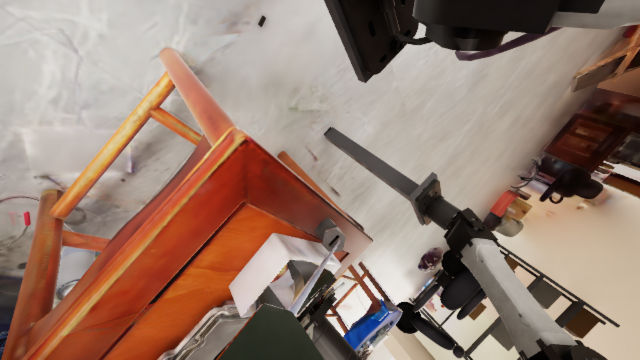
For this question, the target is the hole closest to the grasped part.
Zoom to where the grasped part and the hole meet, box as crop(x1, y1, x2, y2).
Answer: crop(300, 210, 400, 310)
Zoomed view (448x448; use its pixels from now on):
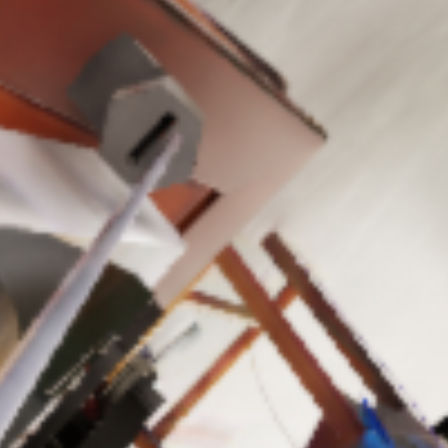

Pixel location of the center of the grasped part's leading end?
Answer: (158, 160)

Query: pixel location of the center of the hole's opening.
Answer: (150, 140)

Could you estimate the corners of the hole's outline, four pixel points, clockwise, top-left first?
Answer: (168, 110), (178, 120), (131, 169), (122, 160)

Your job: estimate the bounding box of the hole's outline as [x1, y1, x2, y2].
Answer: [122, 110, 178, 169]

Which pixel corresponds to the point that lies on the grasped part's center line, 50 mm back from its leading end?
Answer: (142, 185)

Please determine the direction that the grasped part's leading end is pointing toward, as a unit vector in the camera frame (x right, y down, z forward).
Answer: [0.15, 0.14, 0.98]

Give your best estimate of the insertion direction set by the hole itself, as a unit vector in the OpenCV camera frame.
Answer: [0.11, 0.11, 0.99]

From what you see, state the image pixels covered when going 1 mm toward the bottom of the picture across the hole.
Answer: 3.3

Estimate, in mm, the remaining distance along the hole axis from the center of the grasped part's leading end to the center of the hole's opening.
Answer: Can't tell exactly from nearly end-on: about 0 to 19 mm. A look from the side would settle it.

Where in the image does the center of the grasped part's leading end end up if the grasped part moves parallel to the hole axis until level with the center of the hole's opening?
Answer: (159, 159)

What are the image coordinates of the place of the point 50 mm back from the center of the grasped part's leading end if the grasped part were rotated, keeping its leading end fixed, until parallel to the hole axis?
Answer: (150, 192)

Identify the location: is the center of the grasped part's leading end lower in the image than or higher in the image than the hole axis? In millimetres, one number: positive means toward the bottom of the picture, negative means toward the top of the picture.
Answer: 5.9

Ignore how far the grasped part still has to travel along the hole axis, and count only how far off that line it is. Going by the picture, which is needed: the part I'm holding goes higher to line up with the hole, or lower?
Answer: higher

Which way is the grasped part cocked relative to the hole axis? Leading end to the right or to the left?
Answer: Right

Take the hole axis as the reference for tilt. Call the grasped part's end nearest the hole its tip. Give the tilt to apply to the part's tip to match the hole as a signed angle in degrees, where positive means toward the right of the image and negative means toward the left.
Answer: -3°

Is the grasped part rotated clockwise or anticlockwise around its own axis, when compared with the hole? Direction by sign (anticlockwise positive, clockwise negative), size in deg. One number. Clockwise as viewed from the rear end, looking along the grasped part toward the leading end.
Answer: 5
